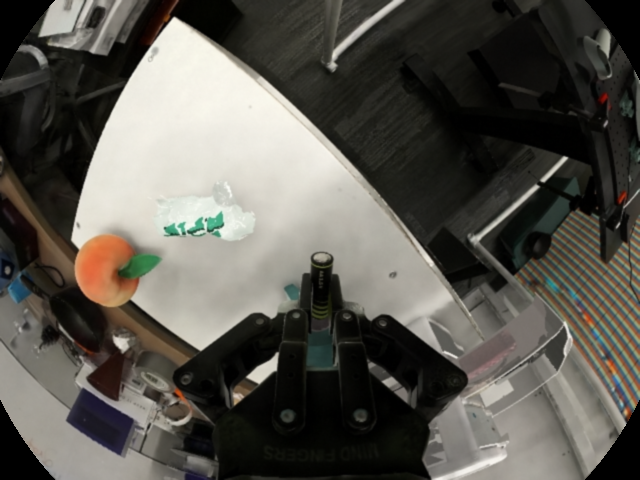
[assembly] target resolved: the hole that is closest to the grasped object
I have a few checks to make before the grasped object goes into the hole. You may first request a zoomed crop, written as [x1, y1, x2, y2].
[250, 250, 370, 370]
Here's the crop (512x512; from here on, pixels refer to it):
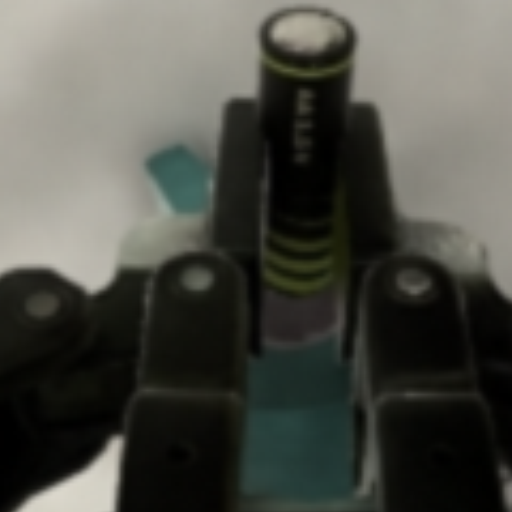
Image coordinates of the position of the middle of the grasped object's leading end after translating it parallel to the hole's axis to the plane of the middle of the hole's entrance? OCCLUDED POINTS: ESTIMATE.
(304, 315)
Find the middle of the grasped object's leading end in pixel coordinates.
(293, 274)
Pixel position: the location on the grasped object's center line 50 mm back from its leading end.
(307, 34)
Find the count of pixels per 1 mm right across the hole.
5.6
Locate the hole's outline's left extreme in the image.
(247, 316)
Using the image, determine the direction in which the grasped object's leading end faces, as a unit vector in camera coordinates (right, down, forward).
[-0.04, 0.86, 0.50]
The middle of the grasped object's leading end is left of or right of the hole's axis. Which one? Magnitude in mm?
right, 0.8 mm
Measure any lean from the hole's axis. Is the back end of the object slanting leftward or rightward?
It slants rightward.
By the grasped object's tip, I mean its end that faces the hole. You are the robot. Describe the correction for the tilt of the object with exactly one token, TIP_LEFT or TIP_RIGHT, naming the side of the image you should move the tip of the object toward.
TIP_RIGHT
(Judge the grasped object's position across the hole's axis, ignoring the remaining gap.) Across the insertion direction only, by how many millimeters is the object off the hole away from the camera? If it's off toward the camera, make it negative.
-3.1 mm
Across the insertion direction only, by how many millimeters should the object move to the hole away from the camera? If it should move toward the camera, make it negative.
+3.1 mm
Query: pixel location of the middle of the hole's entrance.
(296, 304)
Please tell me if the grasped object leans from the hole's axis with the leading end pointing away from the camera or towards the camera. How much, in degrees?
away, 5 deg
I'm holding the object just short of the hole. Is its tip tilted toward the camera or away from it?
Away from the camera.
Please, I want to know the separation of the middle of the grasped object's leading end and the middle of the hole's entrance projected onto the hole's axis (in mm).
10.7 mm
